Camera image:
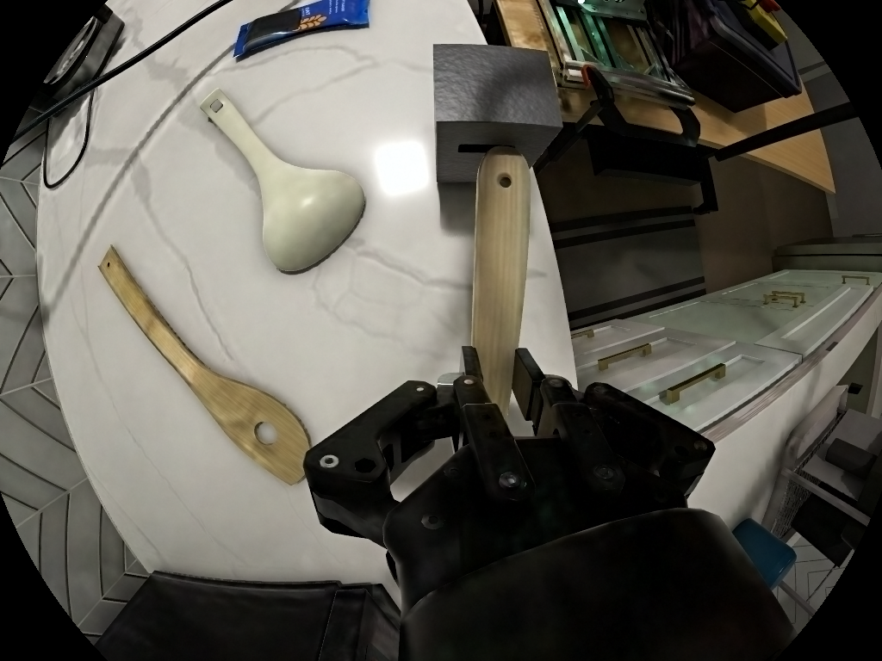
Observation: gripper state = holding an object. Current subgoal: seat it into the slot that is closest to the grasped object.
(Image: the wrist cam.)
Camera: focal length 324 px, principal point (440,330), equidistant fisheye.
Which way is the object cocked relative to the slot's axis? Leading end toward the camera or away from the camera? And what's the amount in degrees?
1 degree toward

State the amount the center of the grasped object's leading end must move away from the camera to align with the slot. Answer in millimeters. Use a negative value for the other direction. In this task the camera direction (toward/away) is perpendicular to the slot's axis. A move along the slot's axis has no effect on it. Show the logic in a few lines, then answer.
Leading end at (504,148), slot at (486,148)
Gap along the axis ≈ 2.5 mm
Pushed straight in, it lands at (504,143)
Its miss has a component of 3.9 px toward the camera
Scale that way ≈ 0.75 px/mm
Offset = 3.9 / 0.75 = 5.2 mm
Final answer: 5.2

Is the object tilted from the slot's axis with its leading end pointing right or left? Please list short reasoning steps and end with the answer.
Leading end at (504,148)
50 mm back along its center line: (500,238)
If it were straight, that would be at (511,238)
The difference has a component of 11.0 px left
At about 1.97 px/mm, that's 11.0 / 1.97 = 5.6 mm
Its tail end leans asin(5.6 / 50) = 6° that way, so its leading end points right
Final answer: Right
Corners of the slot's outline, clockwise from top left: (458,144), (516,145), (511,153), (457,152)
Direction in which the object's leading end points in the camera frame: [0.07, -0.98, -0.16]
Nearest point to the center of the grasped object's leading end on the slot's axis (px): (486,152)
